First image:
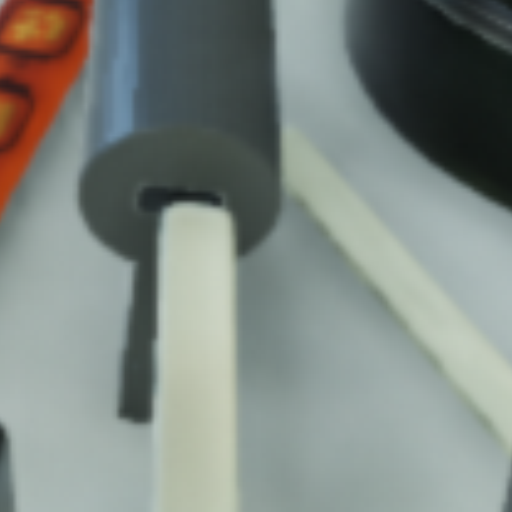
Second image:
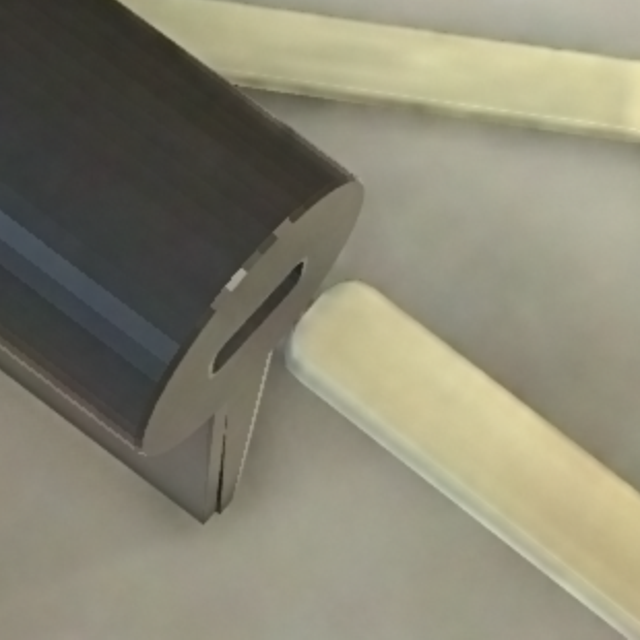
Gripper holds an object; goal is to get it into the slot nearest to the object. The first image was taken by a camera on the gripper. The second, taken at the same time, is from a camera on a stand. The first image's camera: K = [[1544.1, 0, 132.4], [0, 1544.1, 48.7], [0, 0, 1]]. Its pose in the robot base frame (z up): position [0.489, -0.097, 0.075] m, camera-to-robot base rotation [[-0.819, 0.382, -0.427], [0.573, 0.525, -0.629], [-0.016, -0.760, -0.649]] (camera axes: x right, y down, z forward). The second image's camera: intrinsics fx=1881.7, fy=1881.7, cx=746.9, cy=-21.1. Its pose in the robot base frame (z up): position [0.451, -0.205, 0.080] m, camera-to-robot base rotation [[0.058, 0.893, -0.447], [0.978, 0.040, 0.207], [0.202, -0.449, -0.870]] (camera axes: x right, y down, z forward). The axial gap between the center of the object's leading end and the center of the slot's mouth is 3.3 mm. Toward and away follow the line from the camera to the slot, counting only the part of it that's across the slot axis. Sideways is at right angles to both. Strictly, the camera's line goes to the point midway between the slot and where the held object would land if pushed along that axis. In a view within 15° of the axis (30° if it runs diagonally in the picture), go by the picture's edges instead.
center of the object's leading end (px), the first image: [197, 209]
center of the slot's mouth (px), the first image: [179, 202]
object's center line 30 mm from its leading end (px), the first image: [195, 412]
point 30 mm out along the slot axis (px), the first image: [176, 386]
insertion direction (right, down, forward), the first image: [0.04, -0.65, 0.76]
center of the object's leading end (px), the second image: [308, 311]
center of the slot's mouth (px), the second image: [258, 317]
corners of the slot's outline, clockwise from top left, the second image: [305, 256], [299, 281], [211, 378], [214, 354]
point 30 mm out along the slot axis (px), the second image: [554, 537]
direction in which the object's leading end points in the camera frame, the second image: [-0.79, -0.61, 0.02]
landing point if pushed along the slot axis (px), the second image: [276, 287]
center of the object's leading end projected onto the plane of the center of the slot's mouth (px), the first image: [197, 190]
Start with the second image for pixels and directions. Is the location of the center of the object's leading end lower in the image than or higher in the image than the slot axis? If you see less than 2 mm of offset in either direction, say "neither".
higher
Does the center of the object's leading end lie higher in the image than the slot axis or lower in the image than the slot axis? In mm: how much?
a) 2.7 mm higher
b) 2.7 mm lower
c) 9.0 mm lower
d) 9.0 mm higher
a
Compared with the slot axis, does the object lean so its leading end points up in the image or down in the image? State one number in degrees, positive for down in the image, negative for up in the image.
-1
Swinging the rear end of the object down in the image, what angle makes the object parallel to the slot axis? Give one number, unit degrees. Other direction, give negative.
-1
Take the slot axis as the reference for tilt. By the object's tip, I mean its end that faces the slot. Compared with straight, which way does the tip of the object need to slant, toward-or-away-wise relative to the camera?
Away from the camera
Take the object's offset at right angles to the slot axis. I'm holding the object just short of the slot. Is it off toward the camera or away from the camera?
It's off toward the camera.
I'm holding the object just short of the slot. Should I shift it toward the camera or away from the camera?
I should shift it away from the camera.
